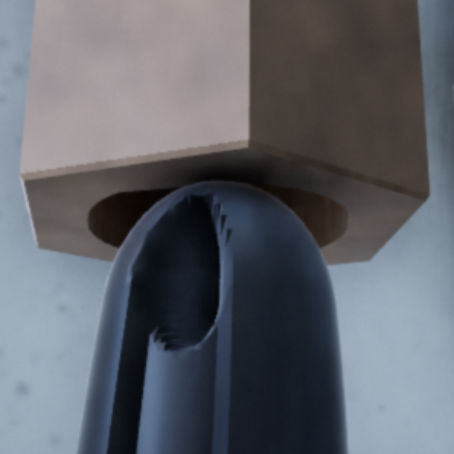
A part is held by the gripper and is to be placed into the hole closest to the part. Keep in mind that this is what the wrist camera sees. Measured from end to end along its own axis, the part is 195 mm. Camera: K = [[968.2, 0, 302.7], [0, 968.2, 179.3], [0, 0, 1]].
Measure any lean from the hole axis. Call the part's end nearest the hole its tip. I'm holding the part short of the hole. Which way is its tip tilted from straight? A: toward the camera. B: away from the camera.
A
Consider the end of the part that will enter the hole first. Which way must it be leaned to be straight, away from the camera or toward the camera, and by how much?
Away from the camera, 2°
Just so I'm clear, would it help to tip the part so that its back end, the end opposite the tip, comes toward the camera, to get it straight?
Yes
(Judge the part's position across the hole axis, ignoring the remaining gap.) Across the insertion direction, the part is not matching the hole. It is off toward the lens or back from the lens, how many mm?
Toward the lens, 13 mm.
